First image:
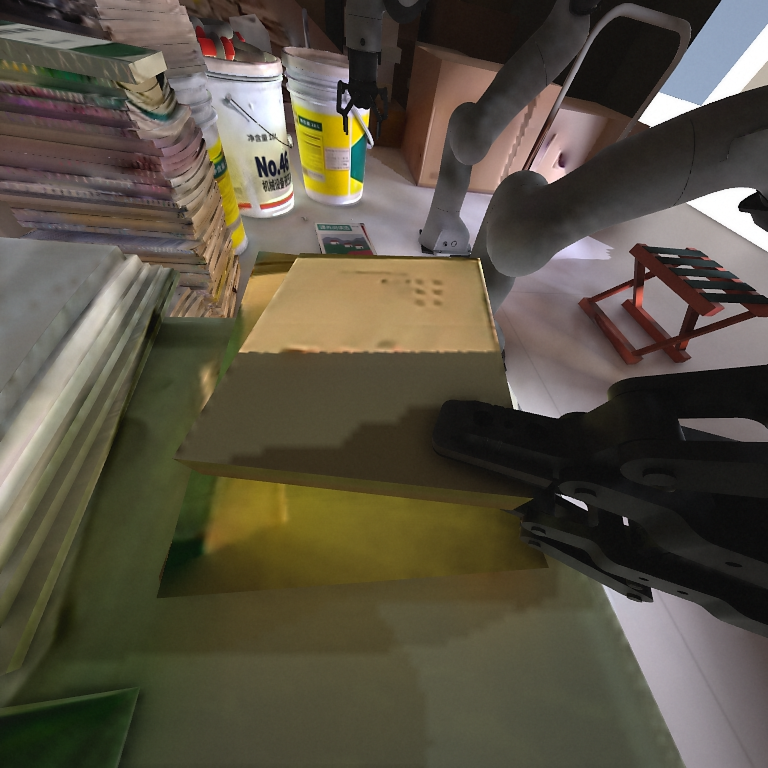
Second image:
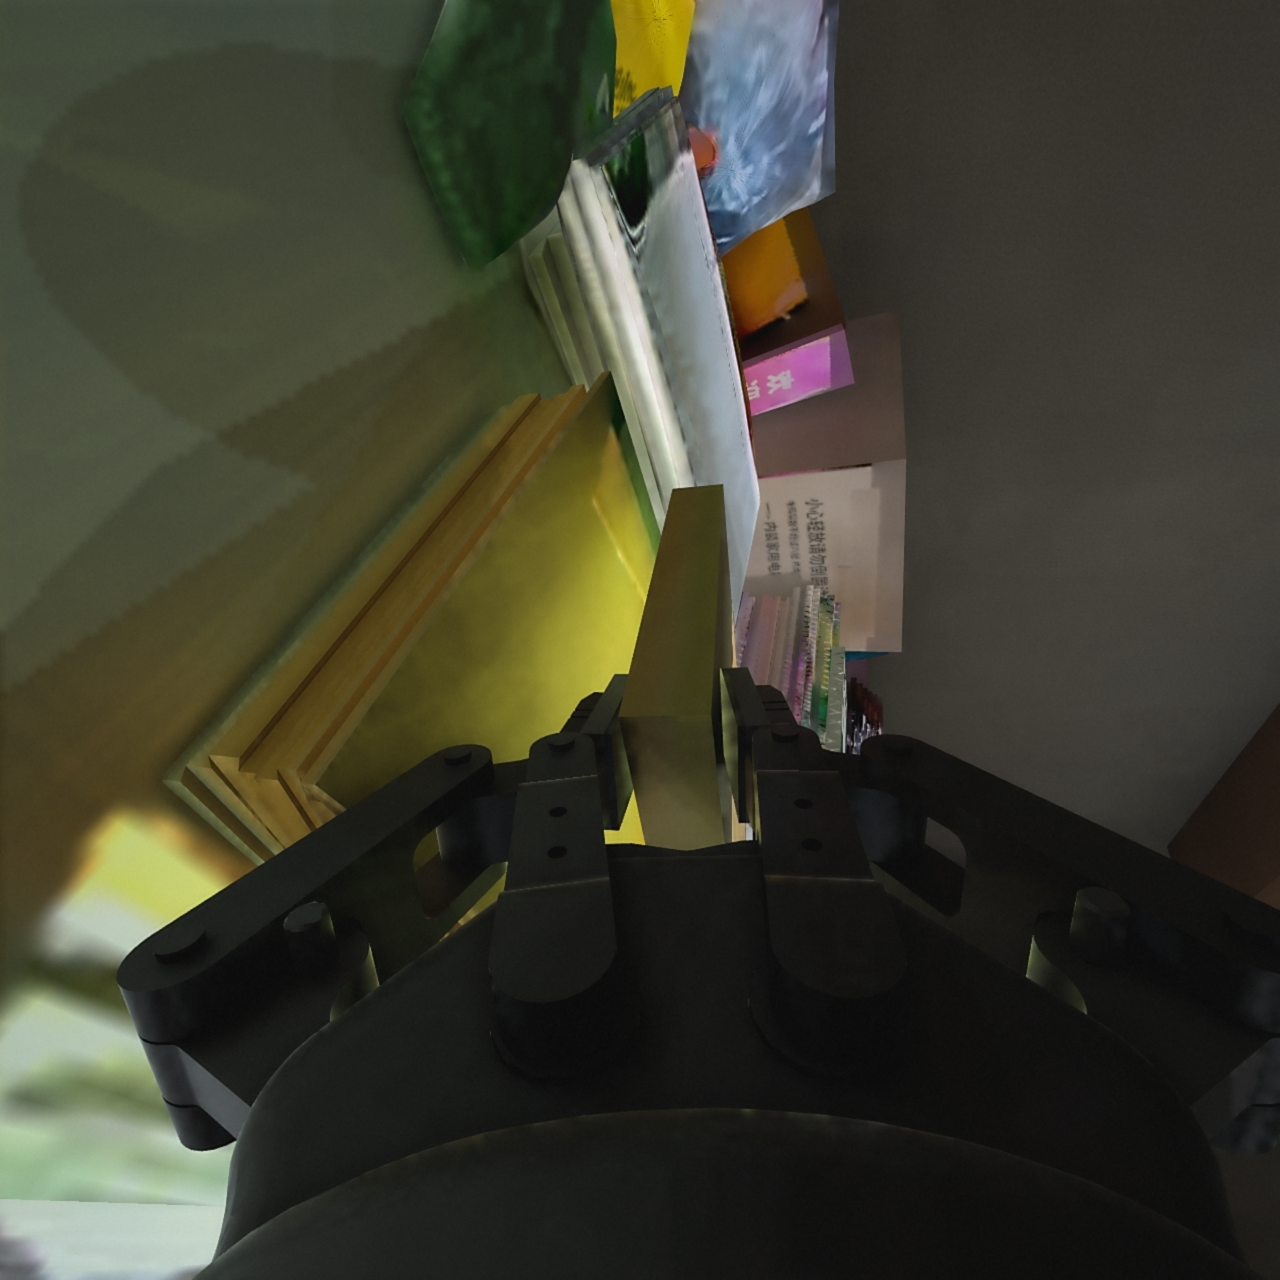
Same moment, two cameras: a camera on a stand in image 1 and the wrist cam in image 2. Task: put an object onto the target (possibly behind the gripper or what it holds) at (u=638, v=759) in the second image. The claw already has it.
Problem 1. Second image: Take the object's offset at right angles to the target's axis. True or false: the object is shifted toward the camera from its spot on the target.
True
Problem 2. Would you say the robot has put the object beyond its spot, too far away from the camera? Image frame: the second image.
No
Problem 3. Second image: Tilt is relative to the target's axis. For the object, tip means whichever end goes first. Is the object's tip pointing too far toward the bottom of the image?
Yes
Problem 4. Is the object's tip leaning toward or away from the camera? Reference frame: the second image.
It's leaning toward the camera.
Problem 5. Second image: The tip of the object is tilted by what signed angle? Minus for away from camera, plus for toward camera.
+9°
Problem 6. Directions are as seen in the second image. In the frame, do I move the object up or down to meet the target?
up
